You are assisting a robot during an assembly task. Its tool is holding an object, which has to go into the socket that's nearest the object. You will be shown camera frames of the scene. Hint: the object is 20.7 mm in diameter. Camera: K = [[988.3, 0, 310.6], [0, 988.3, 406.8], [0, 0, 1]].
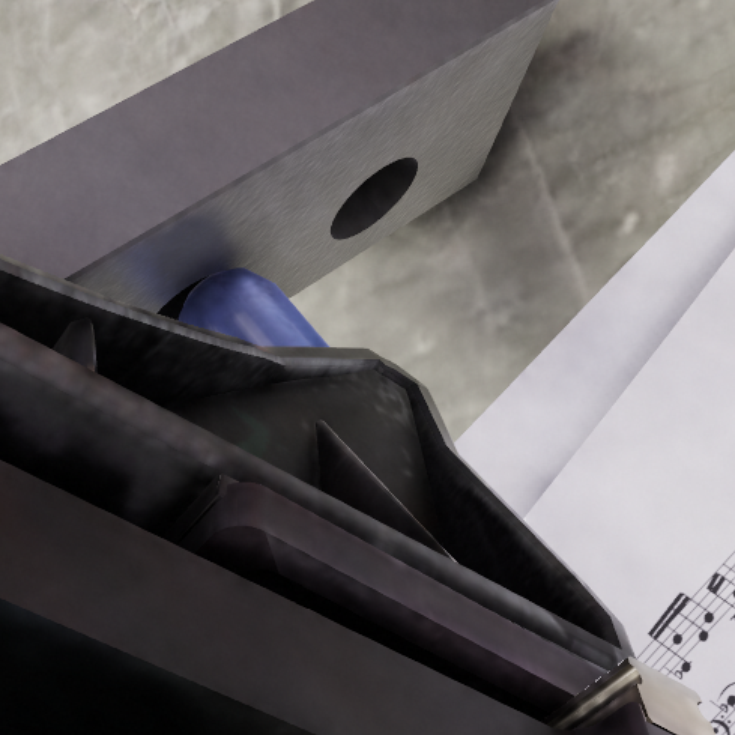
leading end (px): x=207, y=291
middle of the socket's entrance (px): x=191, y=313
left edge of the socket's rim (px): x=144, y=351
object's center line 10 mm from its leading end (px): x=240, y=331
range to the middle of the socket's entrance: 18.7 cm
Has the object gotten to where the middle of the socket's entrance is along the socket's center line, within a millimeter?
yes
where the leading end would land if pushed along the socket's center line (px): x=206, y=289
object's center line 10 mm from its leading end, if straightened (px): x=240, y=332
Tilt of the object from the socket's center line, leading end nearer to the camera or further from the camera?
further
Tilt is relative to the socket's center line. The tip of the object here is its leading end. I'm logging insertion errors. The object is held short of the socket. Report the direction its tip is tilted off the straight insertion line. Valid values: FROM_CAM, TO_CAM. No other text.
FROM_CAM
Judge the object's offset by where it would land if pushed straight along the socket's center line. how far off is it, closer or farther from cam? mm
closer, 4.7 mm
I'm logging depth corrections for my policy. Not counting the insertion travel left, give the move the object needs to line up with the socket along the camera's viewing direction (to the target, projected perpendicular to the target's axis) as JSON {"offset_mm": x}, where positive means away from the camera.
{"offset_mm": 4.7}
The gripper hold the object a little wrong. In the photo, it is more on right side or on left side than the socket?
Right side
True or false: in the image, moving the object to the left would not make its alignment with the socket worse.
True
